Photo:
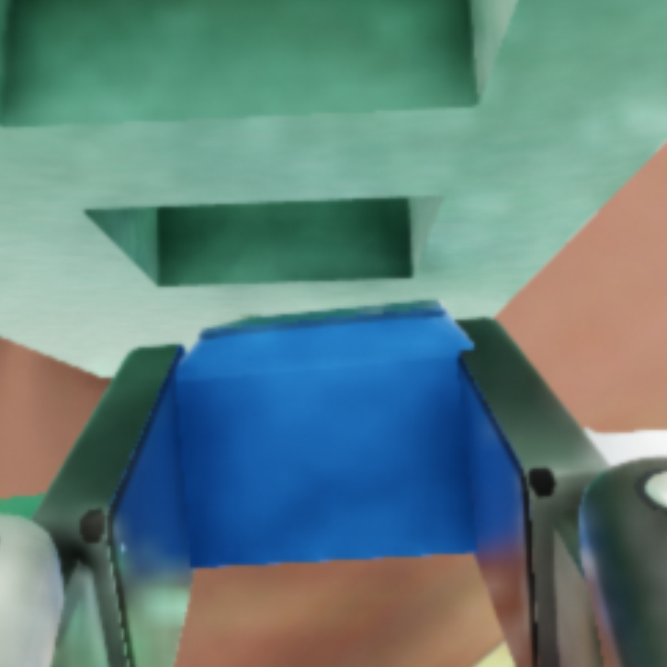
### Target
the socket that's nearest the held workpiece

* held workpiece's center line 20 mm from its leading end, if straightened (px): [336, 488]
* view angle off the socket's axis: 75°
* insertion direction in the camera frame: [-0.02, -0.97, 0.23]

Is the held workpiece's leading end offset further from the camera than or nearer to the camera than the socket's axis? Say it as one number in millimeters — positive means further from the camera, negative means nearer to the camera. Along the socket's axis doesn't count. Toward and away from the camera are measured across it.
-2
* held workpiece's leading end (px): [330, 313]

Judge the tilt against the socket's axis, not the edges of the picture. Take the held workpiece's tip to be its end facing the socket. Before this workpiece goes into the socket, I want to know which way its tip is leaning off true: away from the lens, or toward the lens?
Toward the lens

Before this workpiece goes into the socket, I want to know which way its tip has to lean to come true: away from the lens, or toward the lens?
Away from the lens

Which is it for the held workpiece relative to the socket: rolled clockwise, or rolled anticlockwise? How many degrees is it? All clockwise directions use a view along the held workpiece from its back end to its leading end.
anticlockwise, 6°

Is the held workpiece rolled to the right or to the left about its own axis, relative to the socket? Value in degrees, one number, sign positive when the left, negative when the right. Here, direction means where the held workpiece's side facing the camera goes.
6
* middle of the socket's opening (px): [274, 249]

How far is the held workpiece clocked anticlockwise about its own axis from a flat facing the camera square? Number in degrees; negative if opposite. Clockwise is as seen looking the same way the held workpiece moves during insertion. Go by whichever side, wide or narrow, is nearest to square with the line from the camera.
7
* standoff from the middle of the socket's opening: 9 mm
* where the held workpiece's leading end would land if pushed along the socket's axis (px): [327, 243]
